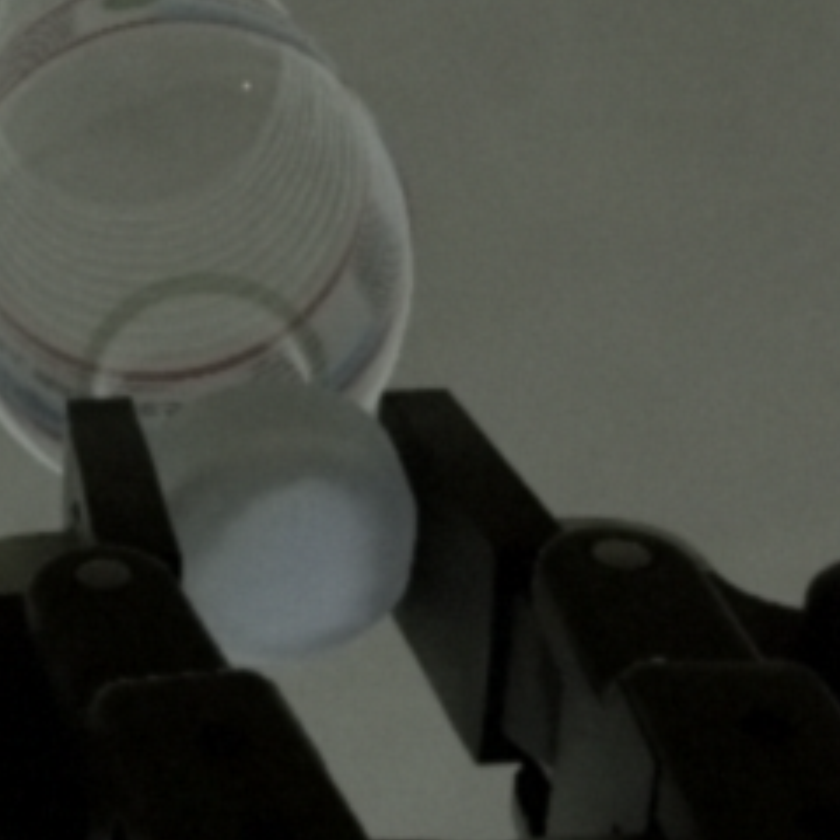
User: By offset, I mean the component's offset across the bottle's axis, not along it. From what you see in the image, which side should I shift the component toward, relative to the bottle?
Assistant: The left
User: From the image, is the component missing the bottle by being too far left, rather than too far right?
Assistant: No
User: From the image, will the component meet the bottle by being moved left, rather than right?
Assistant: Yes
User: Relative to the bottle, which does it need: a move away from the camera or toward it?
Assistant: toward
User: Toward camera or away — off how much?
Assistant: 6.5 mm away from the camera.
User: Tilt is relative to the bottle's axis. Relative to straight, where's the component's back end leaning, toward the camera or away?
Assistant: It's leaning away from the camera.
